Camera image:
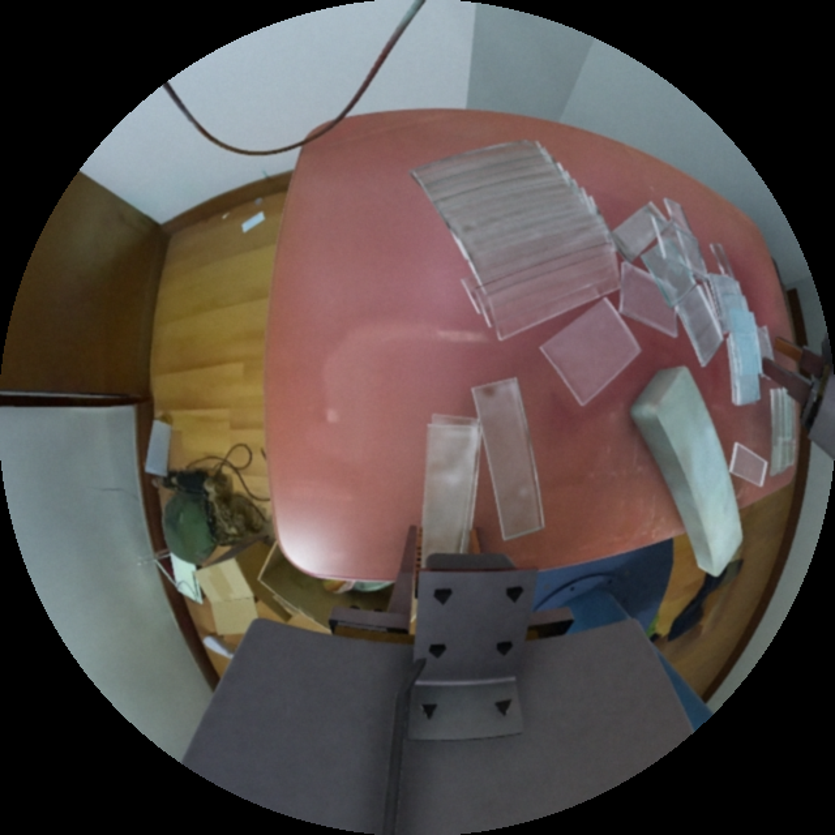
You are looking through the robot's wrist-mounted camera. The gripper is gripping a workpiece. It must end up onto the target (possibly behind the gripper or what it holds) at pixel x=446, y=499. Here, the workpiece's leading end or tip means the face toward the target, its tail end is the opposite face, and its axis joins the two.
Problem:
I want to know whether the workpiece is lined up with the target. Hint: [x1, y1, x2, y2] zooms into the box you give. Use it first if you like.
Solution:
[350, 310, 670, 630]
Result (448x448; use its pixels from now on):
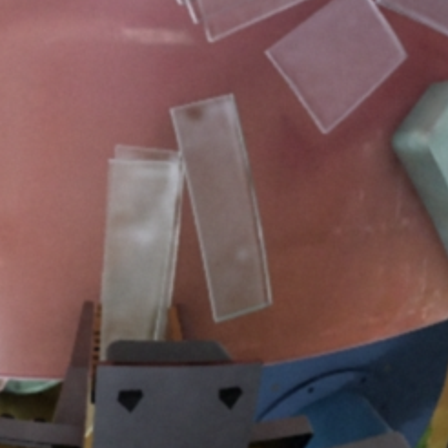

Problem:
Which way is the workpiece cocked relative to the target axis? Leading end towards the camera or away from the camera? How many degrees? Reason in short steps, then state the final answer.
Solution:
If it were straight, the workpiece would be seen about 20° from end-on
It's seen about 27° from end-on
Its tail end leans 27 - 20 = 7° away from the camera, so its leading end points towards the camera
Final answer: 7° towards

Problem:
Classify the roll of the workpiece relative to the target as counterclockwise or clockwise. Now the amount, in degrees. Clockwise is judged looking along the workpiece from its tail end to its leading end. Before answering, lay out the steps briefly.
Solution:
Across its leading end, its midline runs from [102, 280] to [171, 282]
Matched to the target, that would run from [102, 279] to [170, 284]
So it's rolled about 3° counterclockwise
Final answer: 3° counterclockwise

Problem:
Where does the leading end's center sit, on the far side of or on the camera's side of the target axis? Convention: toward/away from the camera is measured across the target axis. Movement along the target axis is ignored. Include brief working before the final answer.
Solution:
Leading end at [137, 281], target at [135, 264]
Gap along the axis ≈ 8.2 mm
Pushed straight on, it lands at [135, 275]
Its miss has a component of 10.4 px away from the camera
Scale that way ≈ 2.38 px/mm
Offset = 10.4 / 2.38 = 4.4 mm
Final answer: Far side

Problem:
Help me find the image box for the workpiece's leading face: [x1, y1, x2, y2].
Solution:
[96, 158, 183, 376]

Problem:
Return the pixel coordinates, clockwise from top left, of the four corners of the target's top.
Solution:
[115, 143], [181, 150], [152, 365], [92, 361]

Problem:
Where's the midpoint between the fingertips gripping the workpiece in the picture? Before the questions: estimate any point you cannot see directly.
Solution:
[133, 319]

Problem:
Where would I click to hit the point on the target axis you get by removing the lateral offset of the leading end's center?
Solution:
[137, 270]
